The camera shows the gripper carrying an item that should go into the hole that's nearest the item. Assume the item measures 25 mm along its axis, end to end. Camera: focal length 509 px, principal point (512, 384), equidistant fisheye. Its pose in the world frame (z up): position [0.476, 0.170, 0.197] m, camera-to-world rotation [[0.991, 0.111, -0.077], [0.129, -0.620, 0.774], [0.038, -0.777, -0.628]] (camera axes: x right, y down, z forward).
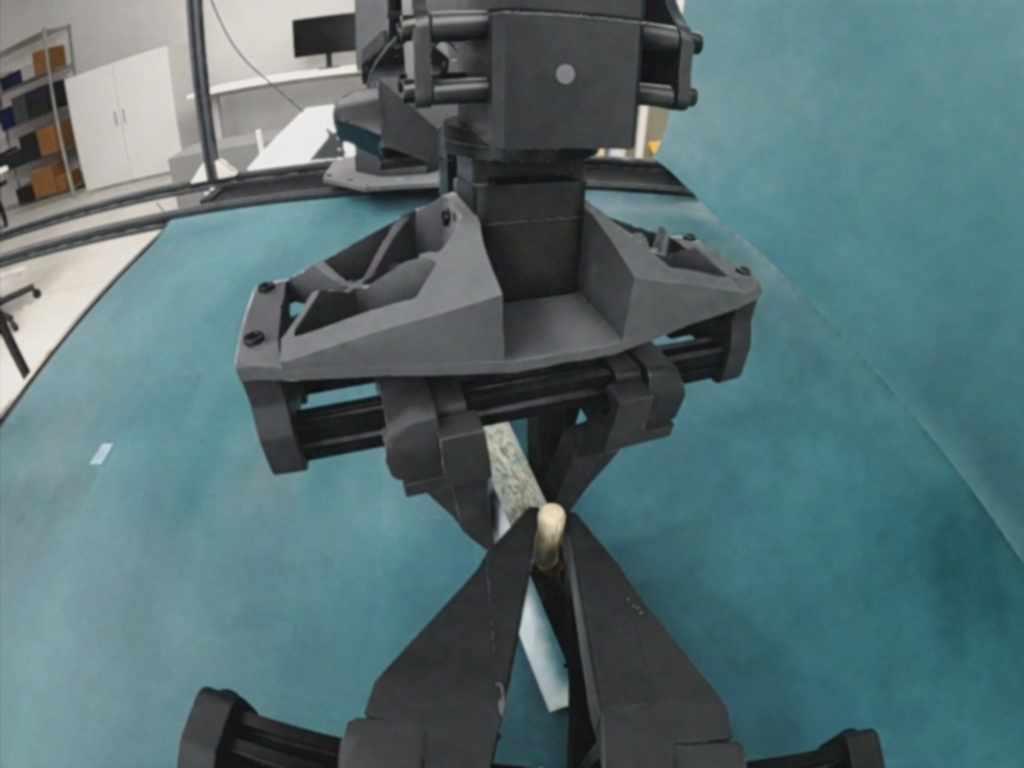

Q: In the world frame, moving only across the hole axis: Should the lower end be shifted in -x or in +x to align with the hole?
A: +x
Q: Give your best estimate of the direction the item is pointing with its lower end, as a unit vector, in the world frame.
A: [0.00, -0.10, -1.00]
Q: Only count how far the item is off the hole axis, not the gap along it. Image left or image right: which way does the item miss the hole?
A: Image left
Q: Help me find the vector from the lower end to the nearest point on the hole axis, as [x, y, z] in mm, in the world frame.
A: [2.4, -0.2, 0.0]
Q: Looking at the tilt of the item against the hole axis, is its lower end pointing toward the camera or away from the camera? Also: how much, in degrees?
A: Toward, 6°
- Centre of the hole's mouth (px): (551, 565)
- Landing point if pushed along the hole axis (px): (544, 563)
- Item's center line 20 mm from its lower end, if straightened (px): (550, 526)
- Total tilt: 6°
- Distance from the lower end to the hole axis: 2.4 mm
